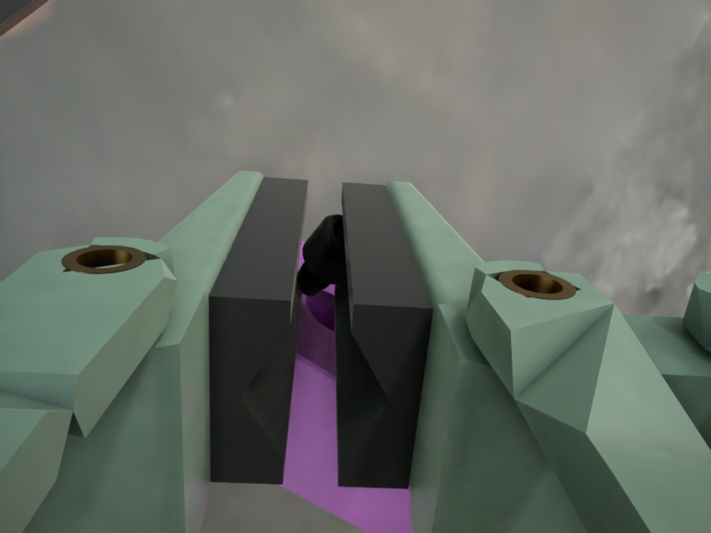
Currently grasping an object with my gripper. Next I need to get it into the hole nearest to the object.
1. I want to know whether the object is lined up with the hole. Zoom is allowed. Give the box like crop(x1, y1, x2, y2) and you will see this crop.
crop(200, 160, 420, 380)
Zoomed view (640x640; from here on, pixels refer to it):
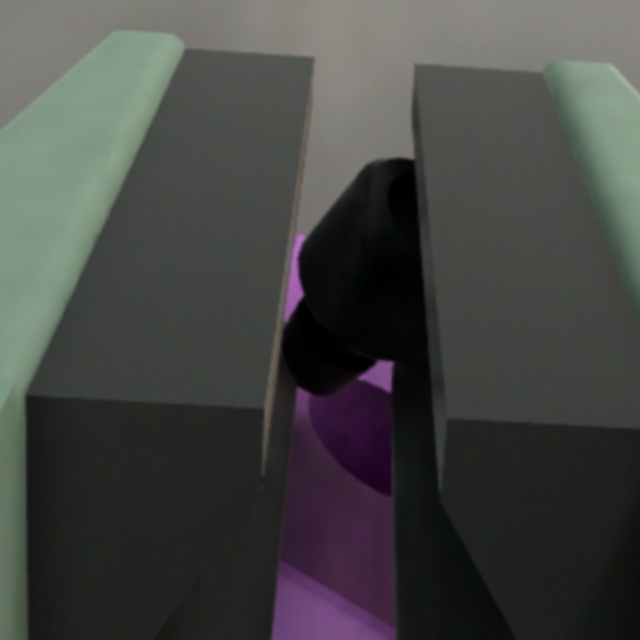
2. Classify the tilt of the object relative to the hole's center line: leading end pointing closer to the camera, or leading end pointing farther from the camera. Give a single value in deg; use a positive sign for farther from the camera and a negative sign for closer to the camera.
9.2
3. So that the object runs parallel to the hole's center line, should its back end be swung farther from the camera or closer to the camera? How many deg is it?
Farther, 9.2°
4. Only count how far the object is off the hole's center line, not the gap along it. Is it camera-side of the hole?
Yes.
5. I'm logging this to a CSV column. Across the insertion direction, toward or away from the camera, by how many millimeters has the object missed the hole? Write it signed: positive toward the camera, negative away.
4
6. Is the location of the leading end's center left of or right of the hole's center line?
Left
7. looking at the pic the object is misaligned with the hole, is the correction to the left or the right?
to the right
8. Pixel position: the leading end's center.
(308, 366)
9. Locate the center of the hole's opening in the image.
(380, 438)
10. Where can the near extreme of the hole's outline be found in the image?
(352, 476)
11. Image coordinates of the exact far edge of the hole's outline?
(405, 403)
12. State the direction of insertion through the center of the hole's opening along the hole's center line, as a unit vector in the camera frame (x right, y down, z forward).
[-0.56, 0.69, 0.45]
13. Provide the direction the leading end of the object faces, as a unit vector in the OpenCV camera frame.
[-0.55, 0.59, 0.59]
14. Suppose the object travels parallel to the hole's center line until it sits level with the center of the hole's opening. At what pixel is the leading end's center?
(280, 402)
